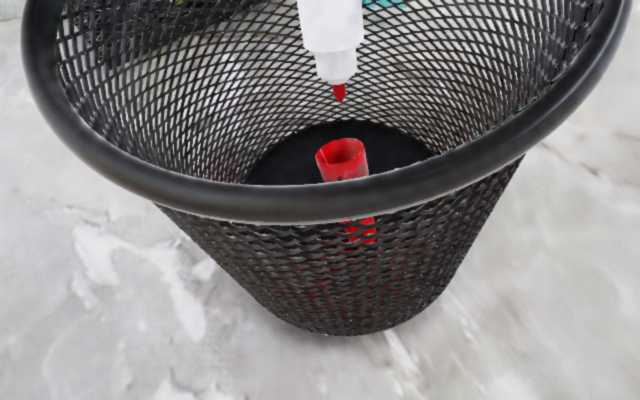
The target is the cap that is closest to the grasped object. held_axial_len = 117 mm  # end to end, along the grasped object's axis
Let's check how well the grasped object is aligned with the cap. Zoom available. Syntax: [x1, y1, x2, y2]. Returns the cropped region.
[240, 0, 460, 220]
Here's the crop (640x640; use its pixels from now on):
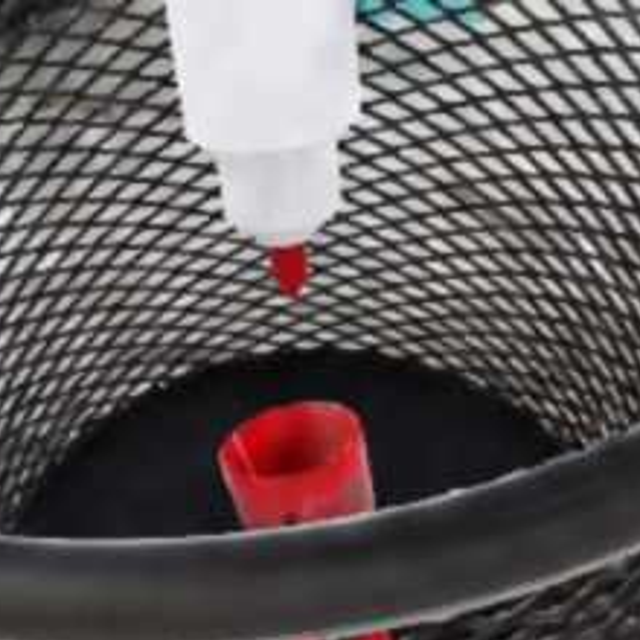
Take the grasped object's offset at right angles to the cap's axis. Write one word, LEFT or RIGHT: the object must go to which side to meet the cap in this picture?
LEFT
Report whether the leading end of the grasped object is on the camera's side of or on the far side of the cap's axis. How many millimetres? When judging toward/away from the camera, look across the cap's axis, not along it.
3.8 mm to the camera's side
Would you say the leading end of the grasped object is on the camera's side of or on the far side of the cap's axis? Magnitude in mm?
3.8 mm to the camera's side
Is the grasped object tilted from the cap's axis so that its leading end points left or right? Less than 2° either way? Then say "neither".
left
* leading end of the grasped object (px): (292, 296)
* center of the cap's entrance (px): (288, 439)
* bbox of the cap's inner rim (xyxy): [225, 404, 353, 477]
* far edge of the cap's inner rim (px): (281, 408)
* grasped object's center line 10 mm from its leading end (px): (279, 183)
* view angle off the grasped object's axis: 64°
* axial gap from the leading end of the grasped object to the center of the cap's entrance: 15.8 mm
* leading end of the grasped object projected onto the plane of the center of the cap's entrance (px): (330, 449)
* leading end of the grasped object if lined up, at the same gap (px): (248, 290)
